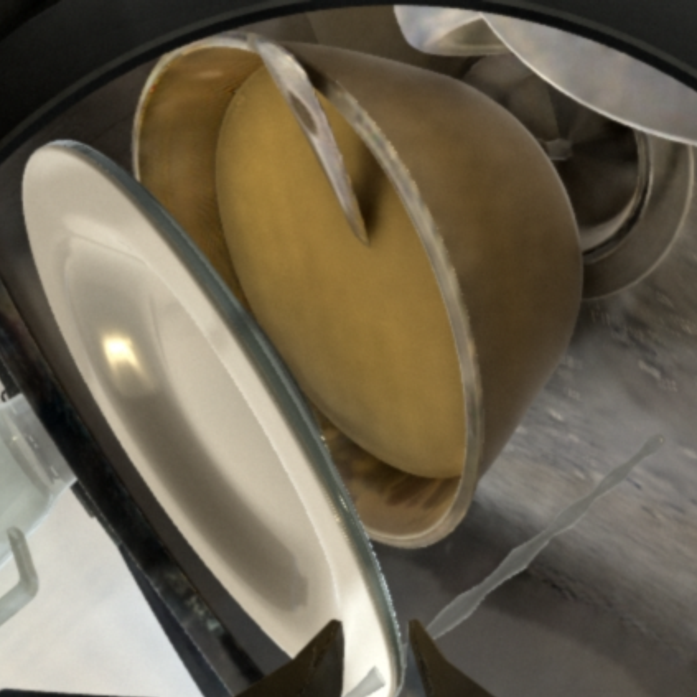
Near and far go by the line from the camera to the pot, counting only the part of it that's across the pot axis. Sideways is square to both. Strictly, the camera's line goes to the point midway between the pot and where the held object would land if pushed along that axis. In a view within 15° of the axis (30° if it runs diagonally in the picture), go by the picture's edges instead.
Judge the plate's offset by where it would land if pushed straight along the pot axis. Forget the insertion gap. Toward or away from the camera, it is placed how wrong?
Too far away from the camera

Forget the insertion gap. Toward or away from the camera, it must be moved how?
Toward the camera

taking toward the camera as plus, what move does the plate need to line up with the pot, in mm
+6 mm

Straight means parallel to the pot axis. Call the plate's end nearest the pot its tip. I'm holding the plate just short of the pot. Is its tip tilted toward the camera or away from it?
Away from the camera.

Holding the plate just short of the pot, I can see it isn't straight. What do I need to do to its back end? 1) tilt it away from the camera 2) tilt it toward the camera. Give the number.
1

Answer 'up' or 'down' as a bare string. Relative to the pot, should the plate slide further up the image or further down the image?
up
